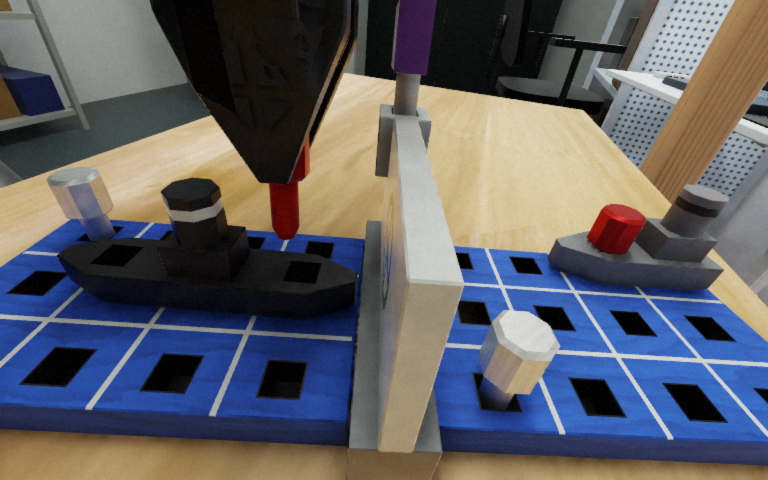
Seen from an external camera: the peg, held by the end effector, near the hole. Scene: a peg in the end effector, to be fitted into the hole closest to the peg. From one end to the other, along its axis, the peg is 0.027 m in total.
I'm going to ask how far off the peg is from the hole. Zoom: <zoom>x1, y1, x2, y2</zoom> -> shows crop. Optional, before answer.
<zoom>210, 200, 350, 340</zoom>
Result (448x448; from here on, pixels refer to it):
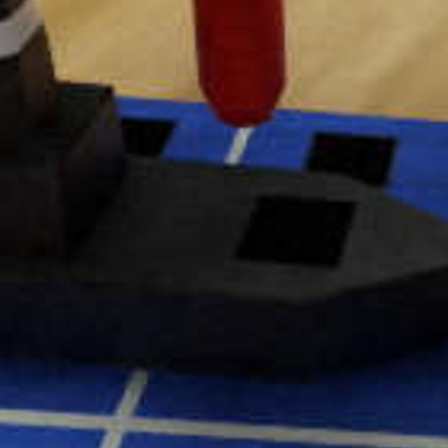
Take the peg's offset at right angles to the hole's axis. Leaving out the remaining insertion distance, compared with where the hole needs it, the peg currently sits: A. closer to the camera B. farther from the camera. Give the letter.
B
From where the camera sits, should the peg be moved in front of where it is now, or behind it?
in front
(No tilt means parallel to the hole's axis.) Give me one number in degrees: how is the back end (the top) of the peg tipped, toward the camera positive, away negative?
-8°
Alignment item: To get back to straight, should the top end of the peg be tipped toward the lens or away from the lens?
The top end should be tipped 8° toward the lens.
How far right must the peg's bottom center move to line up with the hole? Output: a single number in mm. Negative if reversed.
3.2
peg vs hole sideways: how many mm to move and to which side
3.2 mm, right
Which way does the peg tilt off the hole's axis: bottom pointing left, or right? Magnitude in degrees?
Left, 2°
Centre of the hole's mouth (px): (297, 229)
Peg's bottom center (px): (244, 117)
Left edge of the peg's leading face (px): (209, 119)
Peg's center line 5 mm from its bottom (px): (241, 57)
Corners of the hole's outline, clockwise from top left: (259, 193), (357, 202), (337, 269), (231, 259)
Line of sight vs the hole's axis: 49°
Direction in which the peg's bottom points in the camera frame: [-0.08, 0.89, 0.45]
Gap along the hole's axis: 5.6 mm
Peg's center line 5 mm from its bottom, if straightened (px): (239, 62)
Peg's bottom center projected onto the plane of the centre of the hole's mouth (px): (250, 175)
